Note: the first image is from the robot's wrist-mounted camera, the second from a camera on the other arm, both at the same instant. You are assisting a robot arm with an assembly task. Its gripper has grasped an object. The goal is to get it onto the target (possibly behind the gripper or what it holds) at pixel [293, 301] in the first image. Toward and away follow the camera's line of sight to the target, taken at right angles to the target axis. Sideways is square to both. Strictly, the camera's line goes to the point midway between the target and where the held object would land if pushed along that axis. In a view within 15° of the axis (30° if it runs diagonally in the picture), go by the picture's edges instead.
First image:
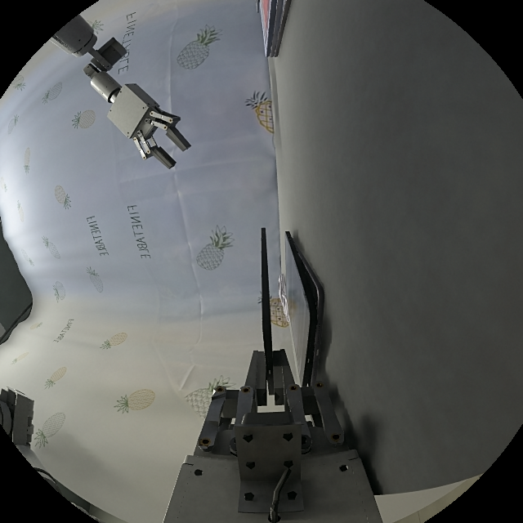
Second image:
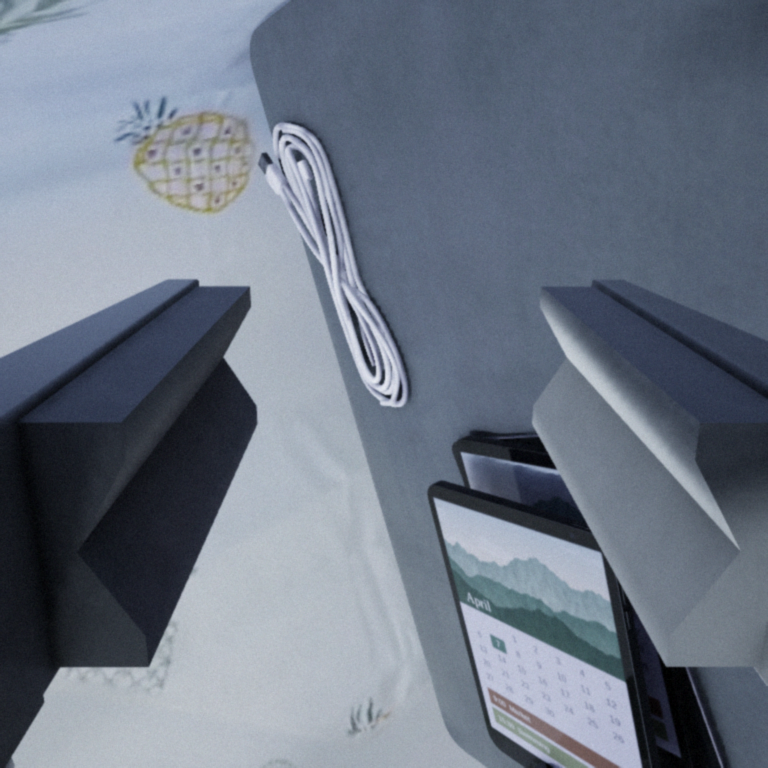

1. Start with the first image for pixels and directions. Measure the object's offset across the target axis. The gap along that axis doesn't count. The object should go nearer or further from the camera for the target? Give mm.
Further, 16.5 mm.

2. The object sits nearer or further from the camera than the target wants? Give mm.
Nearer, 16.5 mm.
